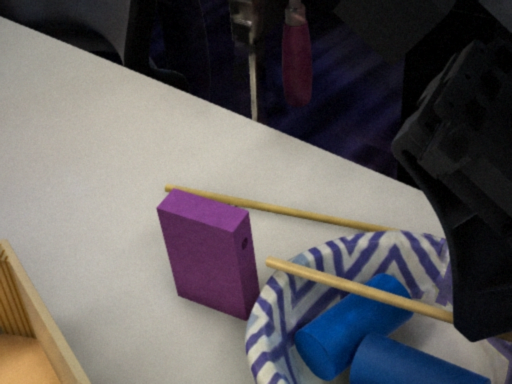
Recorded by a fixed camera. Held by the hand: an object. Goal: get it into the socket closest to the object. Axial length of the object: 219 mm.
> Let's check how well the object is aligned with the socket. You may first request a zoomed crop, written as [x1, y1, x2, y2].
[200, 210, 300, 310]
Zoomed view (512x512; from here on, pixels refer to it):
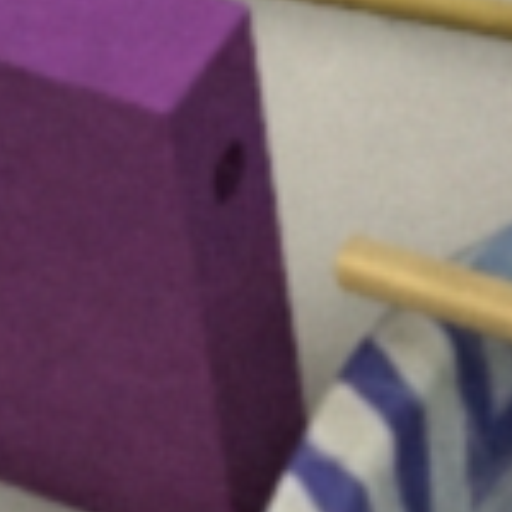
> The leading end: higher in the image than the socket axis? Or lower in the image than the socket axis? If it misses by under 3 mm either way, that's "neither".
Lower
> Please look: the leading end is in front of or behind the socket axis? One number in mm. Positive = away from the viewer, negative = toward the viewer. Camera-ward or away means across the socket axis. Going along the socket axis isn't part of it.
-1.1
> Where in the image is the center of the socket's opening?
[229, 172]
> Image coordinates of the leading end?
[345, 260]
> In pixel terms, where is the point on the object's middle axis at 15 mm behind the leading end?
[480, 302]
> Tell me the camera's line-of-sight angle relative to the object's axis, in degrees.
69°
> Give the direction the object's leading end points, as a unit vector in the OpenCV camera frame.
[-0.89, -0.24, 0.40]
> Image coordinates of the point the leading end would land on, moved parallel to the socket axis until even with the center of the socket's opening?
[210, 215]
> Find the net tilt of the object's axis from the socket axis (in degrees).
1°
